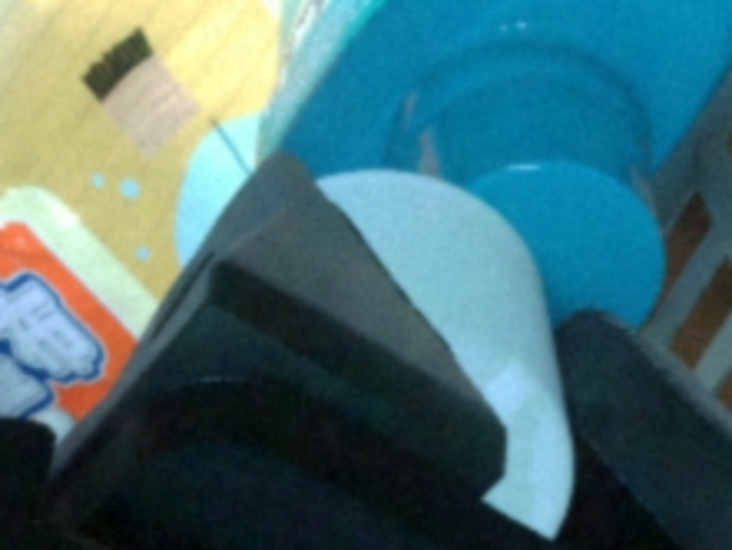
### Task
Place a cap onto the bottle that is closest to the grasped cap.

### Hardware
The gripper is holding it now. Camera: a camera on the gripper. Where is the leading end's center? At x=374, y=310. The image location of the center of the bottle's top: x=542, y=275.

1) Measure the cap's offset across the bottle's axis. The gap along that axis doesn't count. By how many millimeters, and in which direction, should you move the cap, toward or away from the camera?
4.9 mm away from the camera
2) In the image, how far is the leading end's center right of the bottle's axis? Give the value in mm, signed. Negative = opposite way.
-17.0
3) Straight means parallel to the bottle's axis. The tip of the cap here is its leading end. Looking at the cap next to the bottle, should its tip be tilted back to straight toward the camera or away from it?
Its tip should be tilted back away from the camera.
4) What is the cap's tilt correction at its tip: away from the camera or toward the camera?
The tip needs 4.0° away from the camera.
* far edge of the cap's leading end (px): x=394, y=442
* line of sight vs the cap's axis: 35.7°
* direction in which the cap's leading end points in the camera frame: [-0.04, -0.51, 0.86]
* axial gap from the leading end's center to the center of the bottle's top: 10.6 mm
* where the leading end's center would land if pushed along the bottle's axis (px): x=372, y=255
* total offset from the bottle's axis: 17.7 mm
